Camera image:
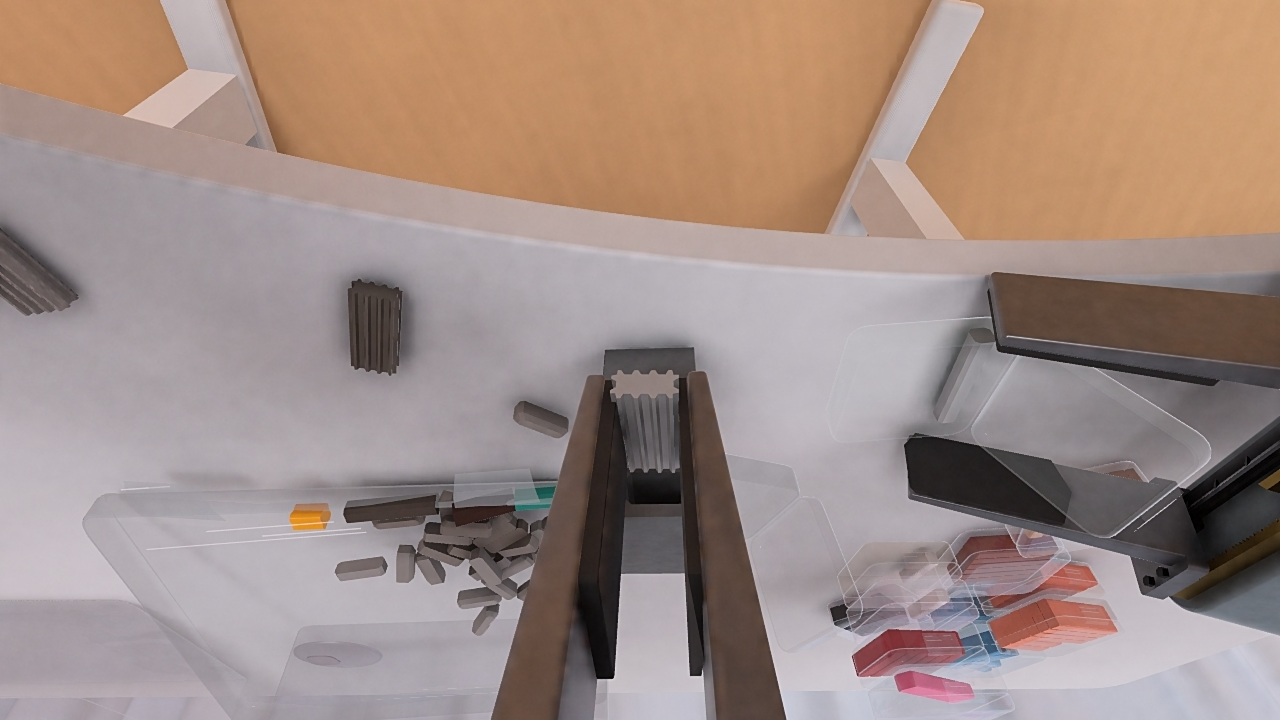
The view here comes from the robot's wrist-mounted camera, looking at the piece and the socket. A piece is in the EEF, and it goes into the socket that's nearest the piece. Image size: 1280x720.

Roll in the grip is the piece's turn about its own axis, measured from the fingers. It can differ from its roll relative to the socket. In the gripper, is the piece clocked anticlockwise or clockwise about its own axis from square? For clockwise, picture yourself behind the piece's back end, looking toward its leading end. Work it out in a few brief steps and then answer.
Across its leading end, its midline runs from (625, 459) to (679, 460)
Square in the fingers, that would run from (625, 460) to (679, 459)
So it's rolled about 2° clockwise
Answer: Clockwise

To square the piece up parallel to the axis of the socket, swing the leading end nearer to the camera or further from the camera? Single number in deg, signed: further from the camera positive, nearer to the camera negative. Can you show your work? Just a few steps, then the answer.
Leading end at (652, 460)
30 mm back along its center line: (646, 399)
If it were straight, that would be at (647, 385)
The difference has a component of 13.1 px nearer to the camera
At about 3.53 px/mm, that's 13.1 / 3.53 = 3.7 mm
Its back end leans asin(3.7 / 30) = 7° that way, so its leading end points further from the camera
Answer: -7

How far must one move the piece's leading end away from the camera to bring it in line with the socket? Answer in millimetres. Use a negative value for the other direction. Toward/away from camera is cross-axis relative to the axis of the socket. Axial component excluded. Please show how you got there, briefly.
Leading end at (652, 460), socket at (656, 487)
Gap along the axis ≈ 14.2 mm
Pushed straight in, it lands at (654, 488)
Its miss has a component of 0.2 px nearer to the camera
Scale that way ≈ 3.19 px/mm
Offset = 0.2 / 3.19 = 0.1 mm
Answer: 0.1
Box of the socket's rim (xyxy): [625, 471, 688, 504]
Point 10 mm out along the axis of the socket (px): (655, 468)
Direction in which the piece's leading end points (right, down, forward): [0.06, 0.59, 0.81]
